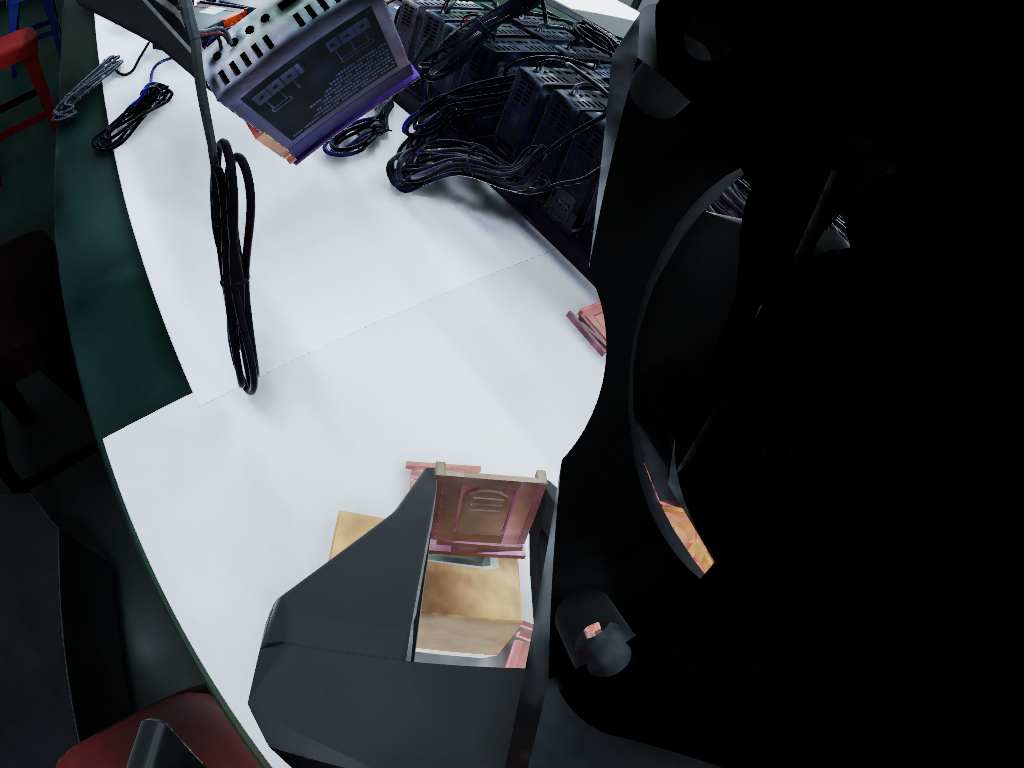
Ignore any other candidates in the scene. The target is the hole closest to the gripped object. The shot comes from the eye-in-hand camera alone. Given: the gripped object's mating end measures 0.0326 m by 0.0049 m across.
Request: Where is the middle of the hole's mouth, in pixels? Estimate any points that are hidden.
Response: [434, 548]
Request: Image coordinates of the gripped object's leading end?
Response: [471, 551]
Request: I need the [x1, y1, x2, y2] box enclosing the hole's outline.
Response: [375, 527, 490, 567]
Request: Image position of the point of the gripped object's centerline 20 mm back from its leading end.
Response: [482, 511]
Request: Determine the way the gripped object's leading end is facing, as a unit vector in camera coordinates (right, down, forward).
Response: [-0.20, 0.79, 0.59]
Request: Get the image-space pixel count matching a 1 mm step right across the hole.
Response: 3.1
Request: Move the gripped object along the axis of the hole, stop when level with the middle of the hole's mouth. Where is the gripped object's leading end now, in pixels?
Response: [466, 564]
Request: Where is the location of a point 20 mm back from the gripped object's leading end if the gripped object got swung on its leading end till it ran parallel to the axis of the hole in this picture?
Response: [488, 513]
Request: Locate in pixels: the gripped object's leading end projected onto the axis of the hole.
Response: [438, 535]
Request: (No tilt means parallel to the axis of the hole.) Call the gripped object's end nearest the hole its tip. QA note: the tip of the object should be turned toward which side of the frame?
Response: Left
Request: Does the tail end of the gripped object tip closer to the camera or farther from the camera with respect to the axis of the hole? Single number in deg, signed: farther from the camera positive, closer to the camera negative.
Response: 0.3
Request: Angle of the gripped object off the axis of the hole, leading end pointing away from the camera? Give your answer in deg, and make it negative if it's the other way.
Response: -0.3
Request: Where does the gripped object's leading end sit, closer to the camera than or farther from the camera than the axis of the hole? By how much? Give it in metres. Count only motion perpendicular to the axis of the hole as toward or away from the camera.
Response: 0.0013 m closer
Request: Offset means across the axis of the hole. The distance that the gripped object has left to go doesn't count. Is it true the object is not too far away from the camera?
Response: Yes
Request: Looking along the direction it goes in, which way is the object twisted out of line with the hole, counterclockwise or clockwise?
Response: It's twisted 1.7° counterclockwise out of line.
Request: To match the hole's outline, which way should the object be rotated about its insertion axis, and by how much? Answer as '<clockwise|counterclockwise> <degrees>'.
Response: clockwise 1.7
